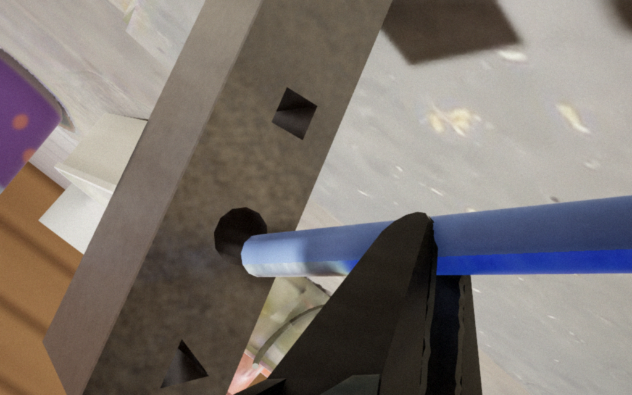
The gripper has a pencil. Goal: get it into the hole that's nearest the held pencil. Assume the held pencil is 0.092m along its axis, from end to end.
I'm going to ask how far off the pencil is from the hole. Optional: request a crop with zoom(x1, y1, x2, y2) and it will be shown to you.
zoom(140, 160, 340, 360)
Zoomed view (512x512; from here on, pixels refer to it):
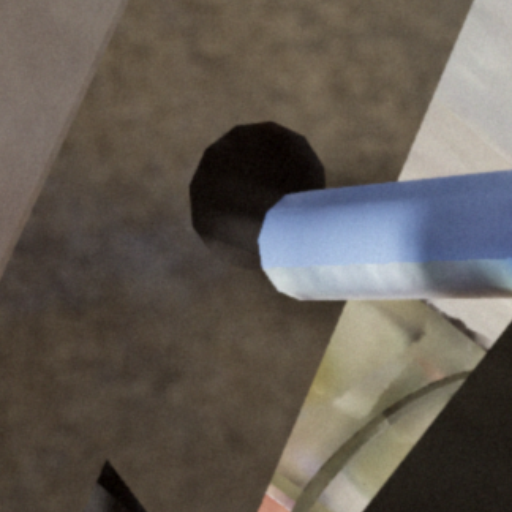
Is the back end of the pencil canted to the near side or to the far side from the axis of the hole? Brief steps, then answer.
Leading end at (304, 245)
20 mm back along its center line: (469, 235)
If it were straight, that would be at (433, 288)
The difference has a component of 22.8 px to the far side
At about 12.83 px/mm, that's 22.8 / 12.83 = 1.8 mm
Its back end leans asin(1.8 / 20) = 5° that way, so its leading end points to the near side
So: Far side
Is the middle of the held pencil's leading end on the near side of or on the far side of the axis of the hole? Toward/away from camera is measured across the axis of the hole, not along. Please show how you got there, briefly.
Leading end at (304, 245), hole at (259, 195)
Gap along the axis ≈ 8.6 mm
Pushed straight in, it lands at (260, 230)
Its miss has a component of 11.0 px to the far side
Scale that way ≈ 11.22 px/mm
Offset = 11.0 / 11.22 = 1.0 mm
So: Far side
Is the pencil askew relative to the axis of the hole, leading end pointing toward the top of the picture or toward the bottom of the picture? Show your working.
Leading end at (304, 245)
20 mm back along its center line: (469, 235)
If it were straight, that would be at (433, 288)
The difference has a component of 61.0 px toward the top of the picture
At about 15.15 px/mm, that's 61.0 / 15.15 = 4.0 mm
Its back end leans asin(4.0 / 20) = 12° that way, so its leading end points toward the bottom of the picture
So: Down
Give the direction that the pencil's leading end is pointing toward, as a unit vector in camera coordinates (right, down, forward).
[-0.62, 0.11, 0.78]
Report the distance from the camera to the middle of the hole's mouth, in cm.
12.9 cm
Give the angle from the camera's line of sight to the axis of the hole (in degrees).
24°
